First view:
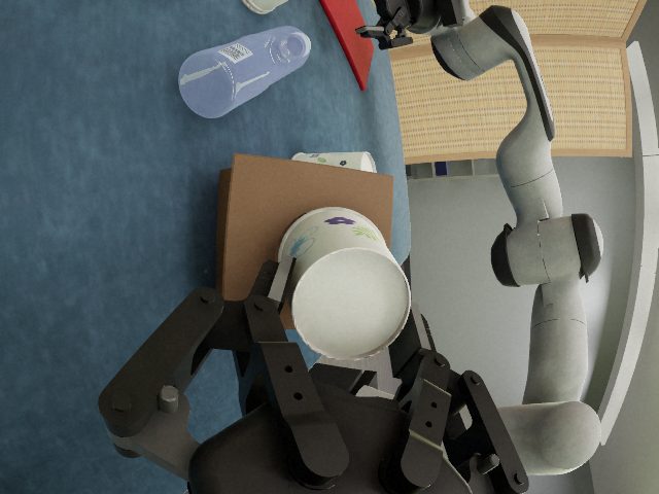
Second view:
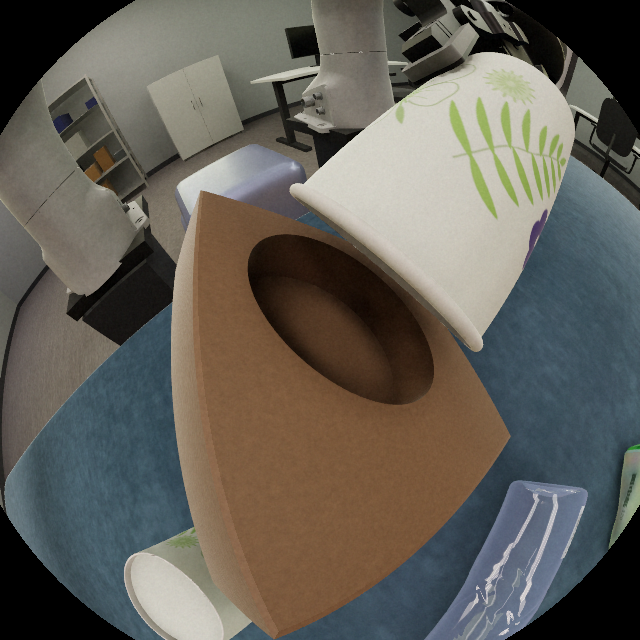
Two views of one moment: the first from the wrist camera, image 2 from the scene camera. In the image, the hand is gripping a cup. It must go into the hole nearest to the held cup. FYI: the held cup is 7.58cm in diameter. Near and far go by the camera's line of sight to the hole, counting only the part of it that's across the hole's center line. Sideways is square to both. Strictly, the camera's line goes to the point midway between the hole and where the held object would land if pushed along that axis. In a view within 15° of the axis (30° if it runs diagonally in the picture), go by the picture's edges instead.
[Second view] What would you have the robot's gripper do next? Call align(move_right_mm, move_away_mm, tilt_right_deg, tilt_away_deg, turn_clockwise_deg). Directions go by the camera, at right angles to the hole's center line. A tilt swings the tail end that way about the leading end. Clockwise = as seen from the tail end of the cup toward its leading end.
align(-0.3, 0.0, 2, -17, 0)
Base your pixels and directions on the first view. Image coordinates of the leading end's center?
(333, 260)
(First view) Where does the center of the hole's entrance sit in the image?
(326, 260)
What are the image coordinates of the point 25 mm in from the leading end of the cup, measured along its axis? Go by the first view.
(337, 270)
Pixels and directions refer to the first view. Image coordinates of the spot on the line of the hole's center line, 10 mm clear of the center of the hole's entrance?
(331, 260)
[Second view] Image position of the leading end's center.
(384, 271)
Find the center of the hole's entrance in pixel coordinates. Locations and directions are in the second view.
(355, 303)
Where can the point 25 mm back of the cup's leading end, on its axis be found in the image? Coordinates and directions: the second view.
(432, 212)
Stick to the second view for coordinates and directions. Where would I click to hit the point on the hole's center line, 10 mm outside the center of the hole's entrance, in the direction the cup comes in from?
(374, 282)
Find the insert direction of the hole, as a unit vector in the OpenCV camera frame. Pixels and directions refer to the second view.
[-0.53, 0.64, 0.56]
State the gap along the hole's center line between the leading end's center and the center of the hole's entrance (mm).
15.1
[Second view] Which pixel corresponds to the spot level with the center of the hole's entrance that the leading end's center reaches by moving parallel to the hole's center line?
(356, 303)
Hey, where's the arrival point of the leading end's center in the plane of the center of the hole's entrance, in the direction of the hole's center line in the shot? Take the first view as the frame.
(326, 260)
